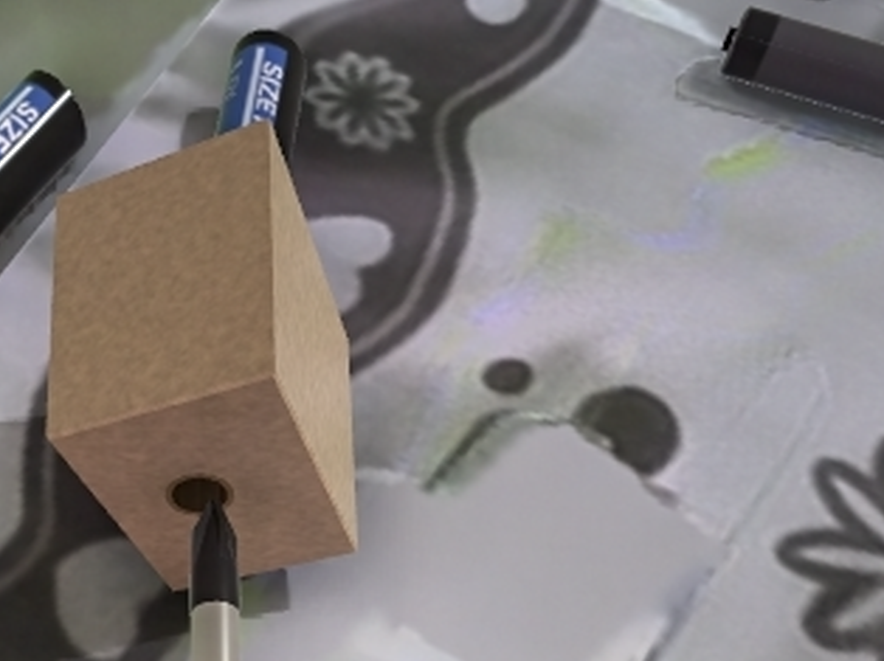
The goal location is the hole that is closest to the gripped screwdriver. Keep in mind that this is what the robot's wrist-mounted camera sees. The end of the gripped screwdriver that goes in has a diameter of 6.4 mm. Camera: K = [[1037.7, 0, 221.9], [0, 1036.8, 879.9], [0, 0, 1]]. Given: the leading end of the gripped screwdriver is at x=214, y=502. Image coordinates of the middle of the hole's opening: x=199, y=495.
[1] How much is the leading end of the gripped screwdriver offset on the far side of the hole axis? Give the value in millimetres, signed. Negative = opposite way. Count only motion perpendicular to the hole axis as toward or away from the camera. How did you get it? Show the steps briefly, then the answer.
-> Leading end at x=214, y=502, hole at x=199, y=495
Gap along the axis ≈ 7.4 mm
Pushed straight in, it lands at x=213, y=454
Its miss has a component of 41.3 px closer to the camera
Scale that way ≈ 4.63 px/mm
Offset = 41.3 / 4.63 = 8.9 mm
Answer: -8.9

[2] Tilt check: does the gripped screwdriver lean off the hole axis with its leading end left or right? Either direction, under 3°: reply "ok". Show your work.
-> Leading end at x=214, y=502
10 mm back along its center line: x=214, y=567
If it were straight, that would be at x=214, y=570
The difference has a component of 0.3 px right
At about 7.77 px/mm, that's 0.3 / 7.77 = 0.0 mm
Its rear end leans asin(0.0 / 10) = 0° that way
Answer: ok

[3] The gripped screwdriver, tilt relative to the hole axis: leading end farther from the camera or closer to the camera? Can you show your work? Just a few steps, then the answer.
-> Leading end at x=214, y=502
10 mm back along its center line: x=214, y=567
If it were straight, that would be at x=214, y=570
The difference has a component of 2.4 px closer to the camera
At about 4.27 px/mm, that's 2.4 / 4.27 = 0.6 mm
Its rear end leans asin(0.6 / 10) = 3° that way, so its leading end points farther from the camera
Answer: farther

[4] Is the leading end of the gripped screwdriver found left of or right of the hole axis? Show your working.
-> Leading end at x=214, y=502, hole at x=199, y=495
Gap along the axis ≈ 7.4 mm
Pushed straight in, it lands at x=213, y=454
Its miss has a component of 14.3 px right
Scale that way ≈ 7.28 px/mm
Offset = 14.3 / 7.28 = 2.0 mm
Answer: right

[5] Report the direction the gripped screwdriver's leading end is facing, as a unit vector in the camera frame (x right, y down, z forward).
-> [-0.01, -0.95, 0.31]

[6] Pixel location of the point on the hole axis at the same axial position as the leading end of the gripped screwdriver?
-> x=199, y=541
